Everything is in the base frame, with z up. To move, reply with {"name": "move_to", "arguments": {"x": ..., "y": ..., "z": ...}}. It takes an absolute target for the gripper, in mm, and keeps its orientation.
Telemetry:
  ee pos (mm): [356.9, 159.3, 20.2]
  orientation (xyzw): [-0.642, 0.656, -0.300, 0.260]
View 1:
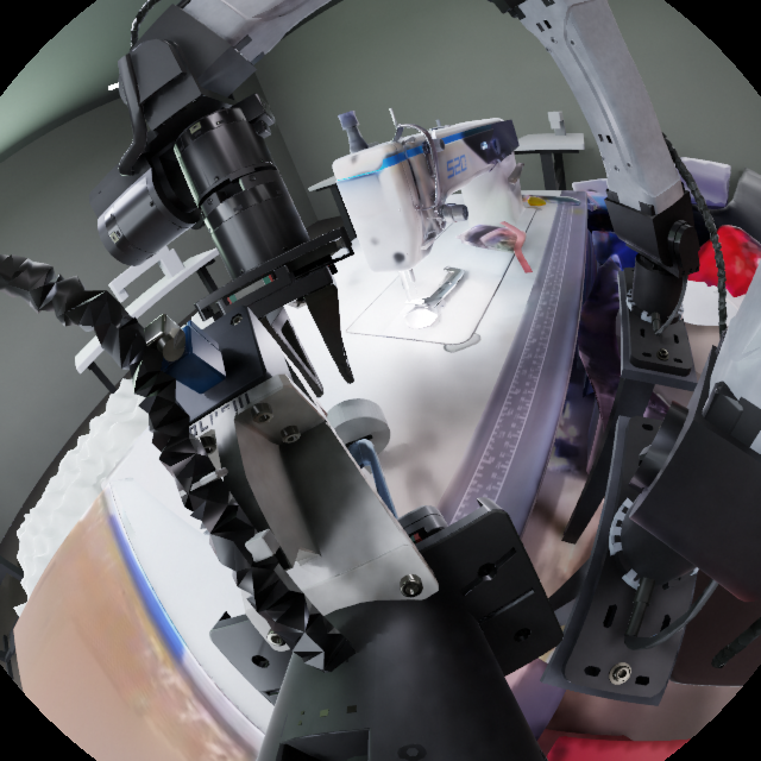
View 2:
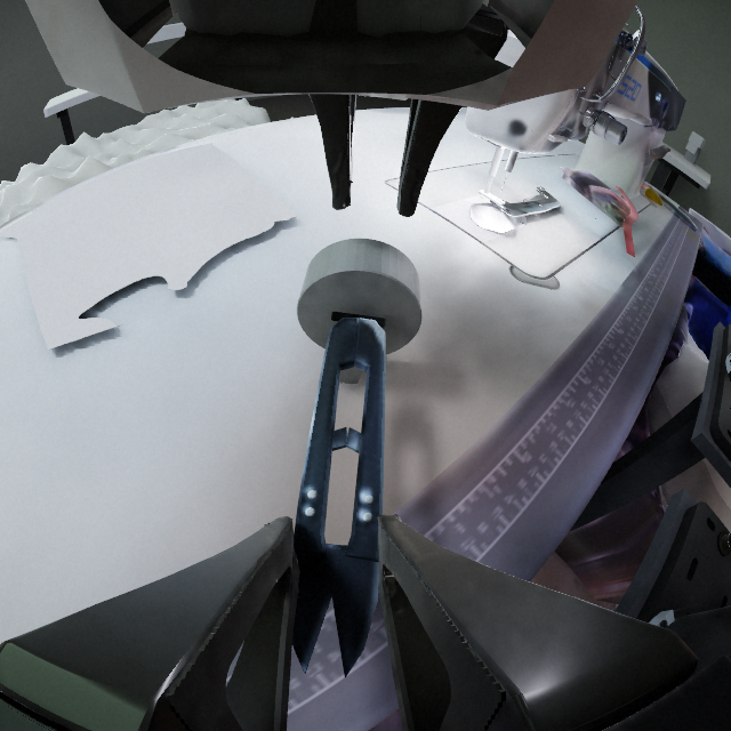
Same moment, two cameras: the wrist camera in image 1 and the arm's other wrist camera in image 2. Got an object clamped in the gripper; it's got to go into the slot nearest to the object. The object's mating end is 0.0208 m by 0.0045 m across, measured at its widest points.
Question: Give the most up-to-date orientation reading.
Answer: [-0.642, 0.656, -0.300, 0.260]

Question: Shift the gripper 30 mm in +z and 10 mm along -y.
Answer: {"name": "move_to", "arguments": {"x": 356.9, "y": 149.3, "z": 50.2}}
